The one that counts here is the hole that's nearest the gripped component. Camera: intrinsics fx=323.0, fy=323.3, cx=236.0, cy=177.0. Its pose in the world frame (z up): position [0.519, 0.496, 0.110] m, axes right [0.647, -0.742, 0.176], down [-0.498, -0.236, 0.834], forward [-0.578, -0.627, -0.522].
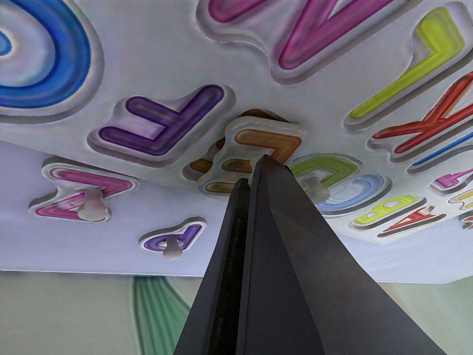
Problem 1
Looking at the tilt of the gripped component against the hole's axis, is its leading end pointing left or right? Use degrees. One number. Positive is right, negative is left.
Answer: 0
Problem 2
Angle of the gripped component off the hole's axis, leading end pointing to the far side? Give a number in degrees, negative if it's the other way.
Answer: 0
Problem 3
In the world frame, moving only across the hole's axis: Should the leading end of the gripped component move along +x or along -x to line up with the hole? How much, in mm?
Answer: -x, 1.1 mm
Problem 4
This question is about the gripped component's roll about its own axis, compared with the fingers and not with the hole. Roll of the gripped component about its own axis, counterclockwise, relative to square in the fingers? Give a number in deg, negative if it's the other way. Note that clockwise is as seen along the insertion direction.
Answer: +15
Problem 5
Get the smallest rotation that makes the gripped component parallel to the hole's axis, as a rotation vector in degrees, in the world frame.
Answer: [1, 0, 0]
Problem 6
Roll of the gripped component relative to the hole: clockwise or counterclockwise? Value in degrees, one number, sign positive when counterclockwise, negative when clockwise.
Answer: +18
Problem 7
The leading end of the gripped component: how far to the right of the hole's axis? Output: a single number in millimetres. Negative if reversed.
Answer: +1.7
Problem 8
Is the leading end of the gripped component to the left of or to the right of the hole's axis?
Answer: right
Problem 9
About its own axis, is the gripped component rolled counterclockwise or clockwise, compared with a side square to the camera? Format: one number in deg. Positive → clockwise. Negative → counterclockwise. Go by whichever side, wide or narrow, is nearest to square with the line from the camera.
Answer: +32
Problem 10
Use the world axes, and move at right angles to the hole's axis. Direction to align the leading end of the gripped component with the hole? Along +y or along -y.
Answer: +y
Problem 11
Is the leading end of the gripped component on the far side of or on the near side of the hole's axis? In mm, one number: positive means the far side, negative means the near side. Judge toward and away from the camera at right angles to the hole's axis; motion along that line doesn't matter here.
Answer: +0.4
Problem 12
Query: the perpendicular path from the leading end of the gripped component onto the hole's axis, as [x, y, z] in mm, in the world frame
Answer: [-1.1, 1.4, 0.0]
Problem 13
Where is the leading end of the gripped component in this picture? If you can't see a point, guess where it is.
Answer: (248, 160)
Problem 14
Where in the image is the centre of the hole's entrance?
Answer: (242, 156)
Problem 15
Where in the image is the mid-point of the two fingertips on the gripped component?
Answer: (278, 185)
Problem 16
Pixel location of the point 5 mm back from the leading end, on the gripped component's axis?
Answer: (250, 170)
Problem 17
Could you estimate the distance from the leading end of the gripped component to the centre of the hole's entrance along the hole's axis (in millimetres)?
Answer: 2.3 mm
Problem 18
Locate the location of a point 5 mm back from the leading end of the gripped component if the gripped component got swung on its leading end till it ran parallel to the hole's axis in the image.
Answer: (250, 171)
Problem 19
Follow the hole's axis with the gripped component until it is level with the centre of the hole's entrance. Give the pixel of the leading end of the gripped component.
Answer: (247, 155)
